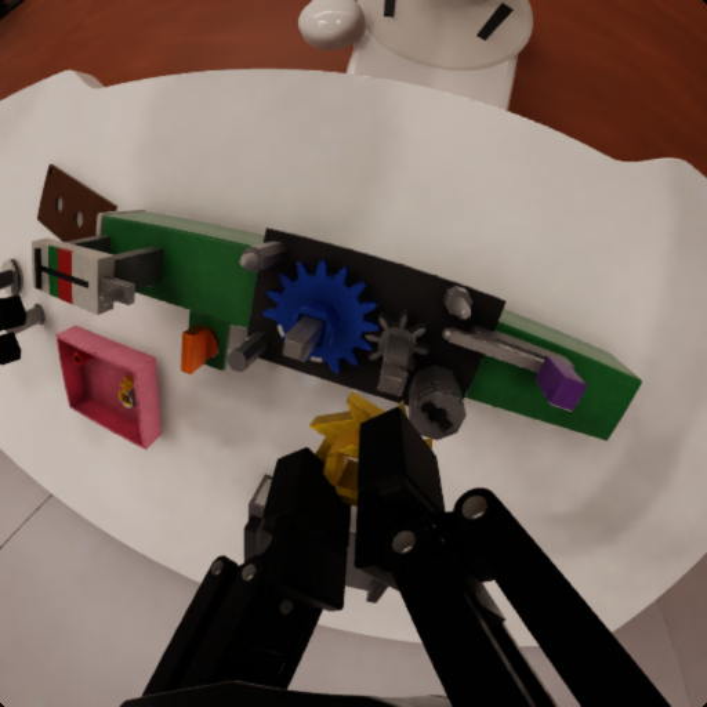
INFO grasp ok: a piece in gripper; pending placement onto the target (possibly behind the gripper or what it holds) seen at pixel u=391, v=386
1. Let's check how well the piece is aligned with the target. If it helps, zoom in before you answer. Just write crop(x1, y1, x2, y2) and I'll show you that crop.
crop(290, 360, 470, 540)
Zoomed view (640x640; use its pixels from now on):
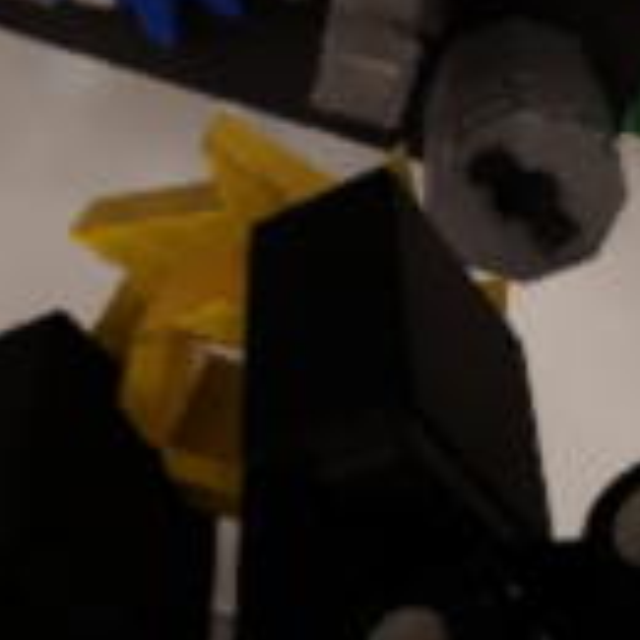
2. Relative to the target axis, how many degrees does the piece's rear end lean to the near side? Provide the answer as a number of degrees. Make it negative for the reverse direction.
7
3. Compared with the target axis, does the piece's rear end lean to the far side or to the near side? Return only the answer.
Near side
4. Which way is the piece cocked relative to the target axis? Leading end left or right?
Right
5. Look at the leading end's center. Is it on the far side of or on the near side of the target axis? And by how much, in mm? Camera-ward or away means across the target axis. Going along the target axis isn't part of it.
Far side, 5 mm
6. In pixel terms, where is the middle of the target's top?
[363, 92]
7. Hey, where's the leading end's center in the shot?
[286, 312]
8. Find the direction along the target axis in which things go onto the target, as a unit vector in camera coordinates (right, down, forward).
[0.16, -0.38, 0.91]
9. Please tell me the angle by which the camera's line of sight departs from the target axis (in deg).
28 degrees
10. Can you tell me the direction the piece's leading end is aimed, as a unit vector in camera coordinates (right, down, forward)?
[0.23, -0.25, 0.94]
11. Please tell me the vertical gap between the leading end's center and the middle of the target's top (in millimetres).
25 mm
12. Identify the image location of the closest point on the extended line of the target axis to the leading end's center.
[340, 263]
